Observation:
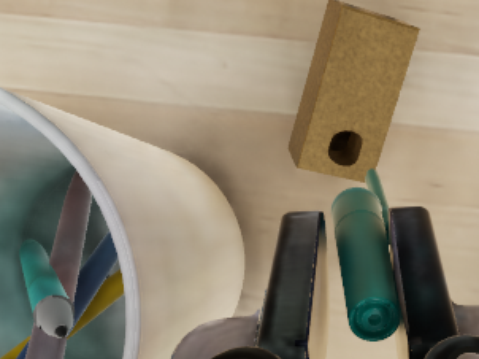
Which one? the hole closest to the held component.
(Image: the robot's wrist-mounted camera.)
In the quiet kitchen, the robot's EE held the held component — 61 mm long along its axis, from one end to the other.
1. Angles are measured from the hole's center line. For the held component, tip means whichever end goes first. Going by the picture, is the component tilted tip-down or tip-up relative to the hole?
tip-up

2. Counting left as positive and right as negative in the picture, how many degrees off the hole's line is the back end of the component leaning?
9°

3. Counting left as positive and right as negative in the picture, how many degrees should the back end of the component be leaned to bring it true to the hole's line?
-9°

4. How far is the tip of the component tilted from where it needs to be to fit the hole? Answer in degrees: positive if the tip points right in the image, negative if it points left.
+9°

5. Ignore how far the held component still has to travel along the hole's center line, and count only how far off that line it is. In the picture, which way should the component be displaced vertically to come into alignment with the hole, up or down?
Down

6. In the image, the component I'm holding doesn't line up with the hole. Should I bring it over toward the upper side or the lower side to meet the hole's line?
lower

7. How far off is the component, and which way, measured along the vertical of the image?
3.7 mm toward the top
